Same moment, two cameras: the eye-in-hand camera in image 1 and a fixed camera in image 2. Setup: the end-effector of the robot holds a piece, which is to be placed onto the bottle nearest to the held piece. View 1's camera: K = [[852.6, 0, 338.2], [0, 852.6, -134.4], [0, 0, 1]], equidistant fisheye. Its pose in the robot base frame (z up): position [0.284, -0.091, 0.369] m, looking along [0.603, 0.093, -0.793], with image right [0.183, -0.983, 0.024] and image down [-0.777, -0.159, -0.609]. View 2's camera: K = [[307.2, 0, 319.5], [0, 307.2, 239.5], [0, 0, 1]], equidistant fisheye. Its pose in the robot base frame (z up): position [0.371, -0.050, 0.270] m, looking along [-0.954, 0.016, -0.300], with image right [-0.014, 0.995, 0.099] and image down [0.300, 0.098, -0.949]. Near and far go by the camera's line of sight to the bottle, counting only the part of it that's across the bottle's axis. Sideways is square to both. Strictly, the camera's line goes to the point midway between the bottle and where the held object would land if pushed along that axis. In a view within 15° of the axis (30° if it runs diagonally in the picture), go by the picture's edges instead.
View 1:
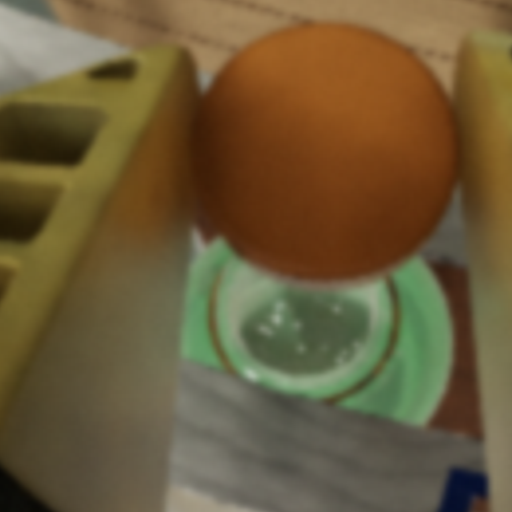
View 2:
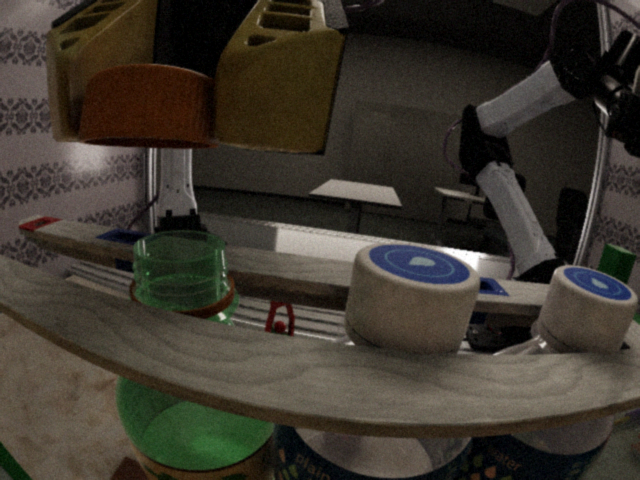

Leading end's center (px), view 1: (326, 168)
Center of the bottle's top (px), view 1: (302, 303)
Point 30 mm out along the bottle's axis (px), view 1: (297, 266)
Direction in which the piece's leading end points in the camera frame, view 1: [0.00, 0.53, 0.85]
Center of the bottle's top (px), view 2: (179, 243)
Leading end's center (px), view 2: (148, 143)
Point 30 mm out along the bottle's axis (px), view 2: (180, 125)
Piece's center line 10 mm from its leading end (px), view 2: (153, 96)
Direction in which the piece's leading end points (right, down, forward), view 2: [-0.10, 0.97, 0.20]
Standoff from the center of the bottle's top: 26 mm
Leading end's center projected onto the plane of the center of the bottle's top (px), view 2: (152, 262)
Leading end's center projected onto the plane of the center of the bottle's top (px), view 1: (324, 218)
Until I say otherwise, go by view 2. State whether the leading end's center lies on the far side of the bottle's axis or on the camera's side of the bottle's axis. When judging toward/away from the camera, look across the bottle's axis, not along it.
Camera's side
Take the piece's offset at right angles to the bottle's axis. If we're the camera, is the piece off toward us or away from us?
toward us
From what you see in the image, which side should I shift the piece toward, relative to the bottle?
The right
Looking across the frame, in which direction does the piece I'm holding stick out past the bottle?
To the left.
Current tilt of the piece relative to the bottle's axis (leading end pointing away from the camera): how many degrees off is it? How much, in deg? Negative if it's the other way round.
-5
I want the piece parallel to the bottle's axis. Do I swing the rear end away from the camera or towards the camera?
Towards
